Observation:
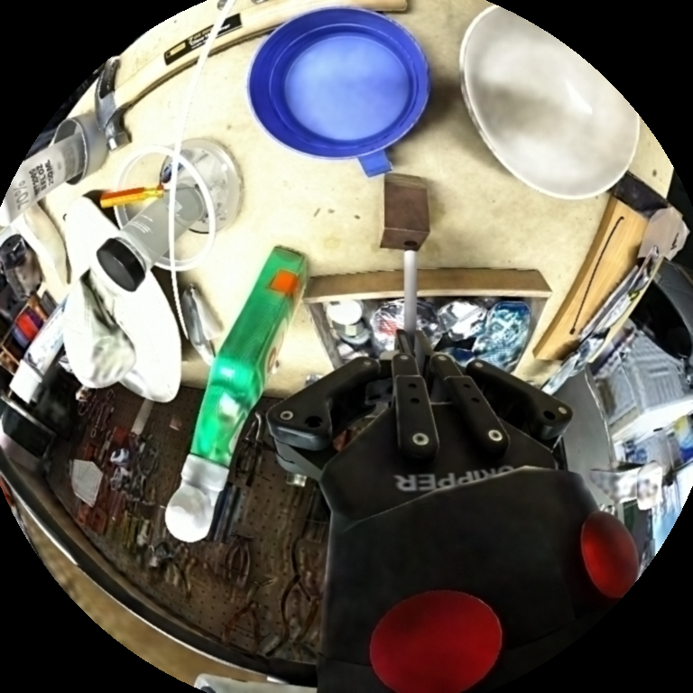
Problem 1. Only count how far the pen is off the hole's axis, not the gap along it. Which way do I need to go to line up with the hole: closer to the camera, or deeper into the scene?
Deeper into the scene.

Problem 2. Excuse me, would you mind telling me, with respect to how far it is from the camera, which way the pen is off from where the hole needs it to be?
Too near the camera

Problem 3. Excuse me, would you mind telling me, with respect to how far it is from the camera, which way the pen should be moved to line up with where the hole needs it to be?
Farther from the camera
